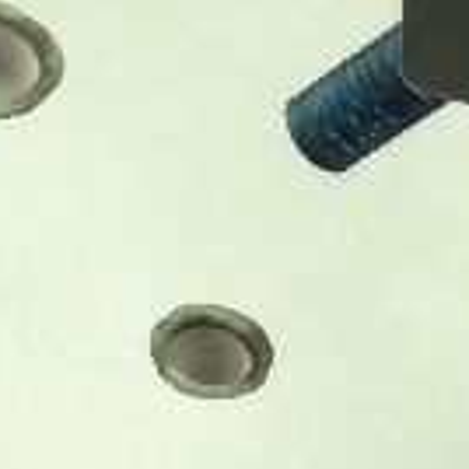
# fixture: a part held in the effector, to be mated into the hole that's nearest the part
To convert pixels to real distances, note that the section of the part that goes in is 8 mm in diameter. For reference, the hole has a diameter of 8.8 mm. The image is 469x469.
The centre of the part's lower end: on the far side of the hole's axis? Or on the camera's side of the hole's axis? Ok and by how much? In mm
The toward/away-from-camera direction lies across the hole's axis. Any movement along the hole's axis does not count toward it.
Camera's side, 1 mm
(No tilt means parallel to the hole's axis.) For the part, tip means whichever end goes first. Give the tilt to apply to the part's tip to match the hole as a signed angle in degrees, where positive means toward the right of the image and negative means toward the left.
+32°
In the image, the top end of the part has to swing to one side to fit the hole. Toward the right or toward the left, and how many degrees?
Toward the left, 32°
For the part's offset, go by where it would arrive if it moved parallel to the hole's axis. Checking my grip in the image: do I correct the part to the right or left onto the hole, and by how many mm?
Left, 5 mm
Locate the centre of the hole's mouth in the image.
[210, 352]
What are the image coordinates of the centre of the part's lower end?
[318, 134]
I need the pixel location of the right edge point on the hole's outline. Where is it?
[253, 363]
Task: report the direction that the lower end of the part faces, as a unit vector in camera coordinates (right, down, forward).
[-0.69, 0.38, 0.62]
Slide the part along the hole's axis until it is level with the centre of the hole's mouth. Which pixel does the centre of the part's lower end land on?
[252, 368]
